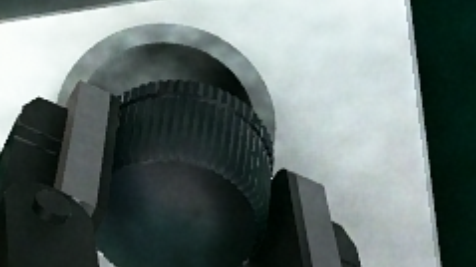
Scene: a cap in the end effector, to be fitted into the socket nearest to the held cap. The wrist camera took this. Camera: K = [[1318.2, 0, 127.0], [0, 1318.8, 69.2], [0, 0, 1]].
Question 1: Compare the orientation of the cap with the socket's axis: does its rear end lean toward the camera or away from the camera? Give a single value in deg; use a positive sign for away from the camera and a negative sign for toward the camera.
16.4
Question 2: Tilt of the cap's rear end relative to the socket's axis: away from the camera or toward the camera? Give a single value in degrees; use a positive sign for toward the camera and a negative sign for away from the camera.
-16.4
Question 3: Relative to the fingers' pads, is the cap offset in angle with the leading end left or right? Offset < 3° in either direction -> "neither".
neither
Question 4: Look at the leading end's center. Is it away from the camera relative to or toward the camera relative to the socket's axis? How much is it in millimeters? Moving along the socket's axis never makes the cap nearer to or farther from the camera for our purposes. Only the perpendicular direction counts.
0 mm
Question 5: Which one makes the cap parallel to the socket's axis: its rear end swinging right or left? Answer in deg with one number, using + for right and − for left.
1.5
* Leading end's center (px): [181, 152]
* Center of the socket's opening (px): [164, 127]
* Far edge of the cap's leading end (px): [174, 218]
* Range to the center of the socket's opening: 22.4 cm
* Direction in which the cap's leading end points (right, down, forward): [0.13, -0.60, 0.79]
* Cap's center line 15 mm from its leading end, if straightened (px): [177, 193]
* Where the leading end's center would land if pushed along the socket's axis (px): [184, 128]
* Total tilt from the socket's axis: 16.4°
